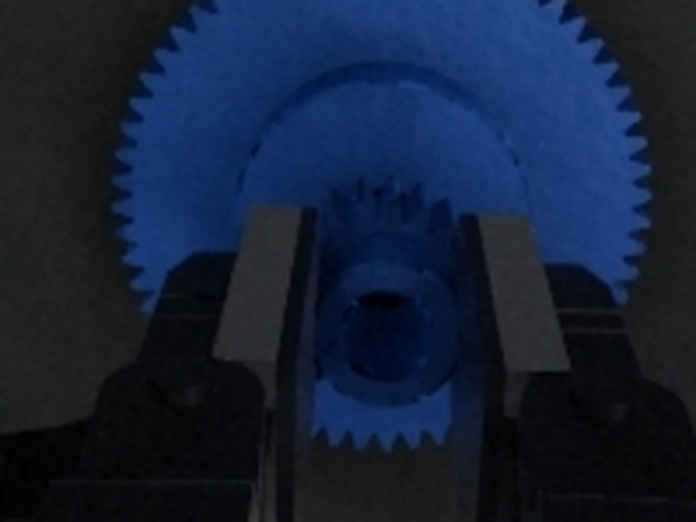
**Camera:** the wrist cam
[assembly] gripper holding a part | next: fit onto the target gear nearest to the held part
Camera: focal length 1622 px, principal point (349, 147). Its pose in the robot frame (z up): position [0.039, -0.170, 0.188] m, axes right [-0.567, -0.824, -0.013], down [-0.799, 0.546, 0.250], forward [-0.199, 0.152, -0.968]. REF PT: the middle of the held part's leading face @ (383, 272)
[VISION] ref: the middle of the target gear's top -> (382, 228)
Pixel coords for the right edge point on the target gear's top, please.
(534, 225)
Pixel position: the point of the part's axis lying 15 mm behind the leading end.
(385, 318)
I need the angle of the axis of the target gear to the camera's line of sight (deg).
17 degrees
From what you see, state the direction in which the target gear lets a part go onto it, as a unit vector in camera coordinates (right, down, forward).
[0.01, -0.25, 0.97]
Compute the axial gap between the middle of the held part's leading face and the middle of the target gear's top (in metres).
0.0015 m
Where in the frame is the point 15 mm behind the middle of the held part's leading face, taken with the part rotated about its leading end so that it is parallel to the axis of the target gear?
(384, 322)
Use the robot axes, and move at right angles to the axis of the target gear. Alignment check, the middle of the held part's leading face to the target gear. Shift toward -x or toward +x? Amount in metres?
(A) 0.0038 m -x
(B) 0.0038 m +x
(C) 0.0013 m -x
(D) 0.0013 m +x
B
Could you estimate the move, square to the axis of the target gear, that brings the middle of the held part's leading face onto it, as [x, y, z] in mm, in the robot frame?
[3.8, -2.4, 0.0]
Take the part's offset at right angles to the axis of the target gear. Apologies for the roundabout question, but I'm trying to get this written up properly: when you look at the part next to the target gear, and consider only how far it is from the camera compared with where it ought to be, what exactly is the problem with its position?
It's too far from the camera
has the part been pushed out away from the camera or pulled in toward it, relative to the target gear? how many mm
pushed out away from the camera, 4.5 mm
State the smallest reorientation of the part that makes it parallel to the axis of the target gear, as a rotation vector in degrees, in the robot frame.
[-1, -1, 0]
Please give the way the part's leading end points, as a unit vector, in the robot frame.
[-0.02, 0.02, -1.00]
